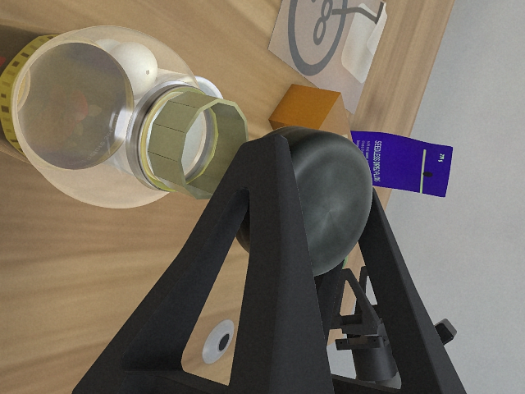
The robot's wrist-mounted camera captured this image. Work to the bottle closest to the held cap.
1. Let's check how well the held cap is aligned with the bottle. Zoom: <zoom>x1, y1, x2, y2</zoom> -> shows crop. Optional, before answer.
<zoom>100, 0, 380, 280</zoom>
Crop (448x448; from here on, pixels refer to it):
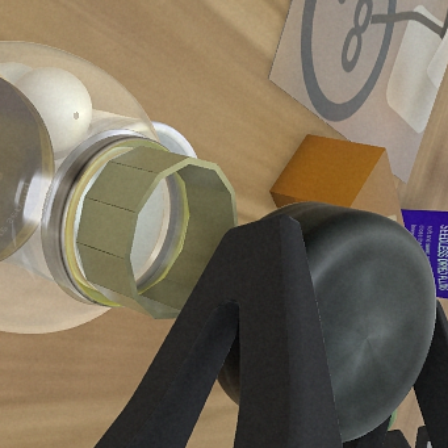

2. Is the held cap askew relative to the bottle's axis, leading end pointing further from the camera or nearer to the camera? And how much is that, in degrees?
Further, 18°

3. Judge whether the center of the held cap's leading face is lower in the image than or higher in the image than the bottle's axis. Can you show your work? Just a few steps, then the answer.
Leading end at [297, 311], bottle at [186, 241]
Gap along the axis ≈ 31.6 mm
Pushed straight on, it lands at [174, 269]
Its miss has a component of 30.6 px toward the bottom of the picture
Scale that way ≈ 4.66 px/mm
Offset = 30.6 / 4.66 = 6.6 mm
Answer: Lower
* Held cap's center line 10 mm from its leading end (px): [333, 325]
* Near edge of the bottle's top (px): [130, 220]
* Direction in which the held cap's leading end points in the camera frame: [-0.60, -0.24, 0.76]
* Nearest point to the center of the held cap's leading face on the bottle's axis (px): [310, 279]
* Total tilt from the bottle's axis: 18°
